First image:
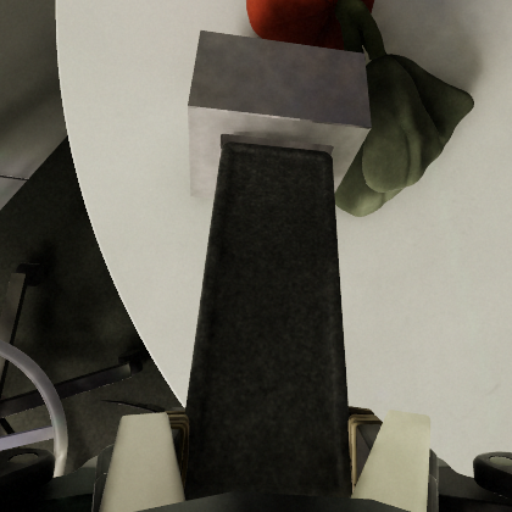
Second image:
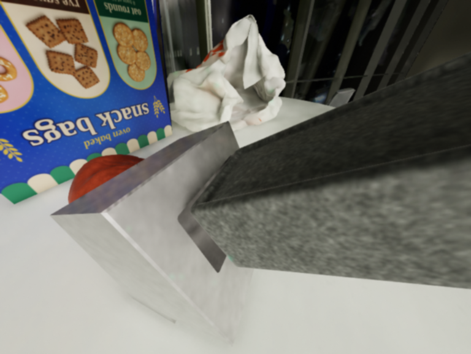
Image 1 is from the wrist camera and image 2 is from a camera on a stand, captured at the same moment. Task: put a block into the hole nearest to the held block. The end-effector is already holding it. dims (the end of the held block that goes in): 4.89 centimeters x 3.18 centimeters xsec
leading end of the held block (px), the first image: (274, 167)
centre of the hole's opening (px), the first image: (273, 159)
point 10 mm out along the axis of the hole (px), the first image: (273, 178)
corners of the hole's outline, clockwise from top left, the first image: (220, 133), (335, 145), (318, 181), (218, 172)
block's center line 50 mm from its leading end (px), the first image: (270, 267)
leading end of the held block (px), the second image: (234, 199)
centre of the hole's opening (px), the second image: (226, 205)
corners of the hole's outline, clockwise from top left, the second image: (232, 152), (251, 198), (218, 275), (176, 218)
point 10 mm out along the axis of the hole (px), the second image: (243, 204)
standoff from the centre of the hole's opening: 6.0 mm
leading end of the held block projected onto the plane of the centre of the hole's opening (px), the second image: (223, 200)
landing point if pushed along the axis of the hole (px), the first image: (274, 156)

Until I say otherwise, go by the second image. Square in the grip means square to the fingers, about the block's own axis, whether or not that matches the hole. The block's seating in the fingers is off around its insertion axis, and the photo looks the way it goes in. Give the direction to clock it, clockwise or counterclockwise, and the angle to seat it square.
counterclockwise, 6°

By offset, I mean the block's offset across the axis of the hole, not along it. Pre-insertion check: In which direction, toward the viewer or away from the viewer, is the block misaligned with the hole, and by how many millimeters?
Toward the viewer, 2.1 mm

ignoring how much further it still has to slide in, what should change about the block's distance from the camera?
make it farther

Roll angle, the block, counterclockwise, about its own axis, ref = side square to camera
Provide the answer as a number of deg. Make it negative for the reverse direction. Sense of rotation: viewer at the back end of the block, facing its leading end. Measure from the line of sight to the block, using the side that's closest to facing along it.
+35

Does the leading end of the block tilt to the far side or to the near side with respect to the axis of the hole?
far side

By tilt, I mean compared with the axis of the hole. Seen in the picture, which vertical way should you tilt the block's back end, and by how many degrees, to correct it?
Down, 5°

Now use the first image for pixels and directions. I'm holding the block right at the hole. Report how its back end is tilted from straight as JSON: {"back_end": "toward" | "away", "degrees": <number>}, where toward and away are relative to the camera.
{"back_end": "toward", "degrees": 8}
